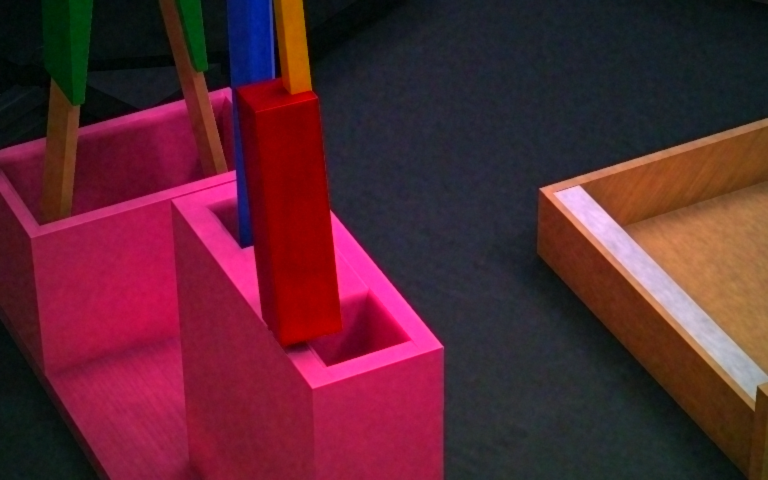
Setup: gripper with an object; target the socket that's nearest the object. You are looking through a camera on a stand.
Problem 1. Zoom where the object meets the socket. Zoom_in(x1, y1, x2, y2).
zoom_in(90, 160, 410, 480)
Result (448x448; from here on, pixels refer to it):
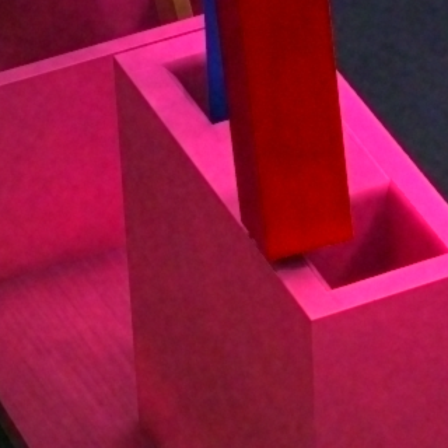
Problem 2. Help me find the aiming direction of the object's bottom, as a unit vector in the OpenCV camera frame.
[0.08, 0.88, 0.47]
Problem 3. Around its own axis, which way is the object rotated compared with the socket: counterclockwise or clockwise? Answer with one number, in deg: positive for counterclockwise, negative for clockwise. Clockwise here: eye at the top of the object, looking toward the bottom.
-5
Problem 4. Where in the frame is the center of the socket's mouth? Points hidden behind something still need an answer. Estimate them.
(359, 233)
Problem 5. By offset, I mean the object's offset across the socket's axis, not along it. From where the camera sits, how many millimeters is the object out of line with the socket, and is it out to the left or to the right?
10 mm, to the left
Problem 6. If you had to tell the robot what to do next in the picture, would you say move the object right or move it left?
I'd say move it right.
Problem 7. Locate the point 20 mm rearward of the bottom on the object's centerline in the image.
(285, 125)
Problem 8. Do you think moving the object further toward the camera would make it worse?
Yes
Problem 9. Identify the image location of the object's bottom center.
(297, 231)
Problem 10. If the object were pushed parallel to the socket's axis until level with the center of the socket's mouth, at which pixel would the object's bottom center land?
(297, 245)
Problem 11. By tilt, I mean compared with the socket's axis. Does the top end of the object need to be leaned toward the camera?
Yes
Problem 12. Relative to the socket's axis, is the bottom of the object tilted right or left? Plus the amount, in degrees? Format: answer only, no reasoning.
right, 4 degrees
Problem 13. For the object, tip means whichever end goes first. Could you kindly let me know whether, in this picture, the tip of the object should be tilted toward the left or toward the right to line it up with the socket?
The tip should be tilted toward the left.
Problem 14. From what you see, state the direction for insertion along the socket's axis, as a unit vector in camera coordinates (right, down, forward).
[0.01, 0.81, 0.59]
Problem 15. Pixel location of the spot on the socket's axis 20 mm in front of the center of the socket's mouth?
(357, 138)
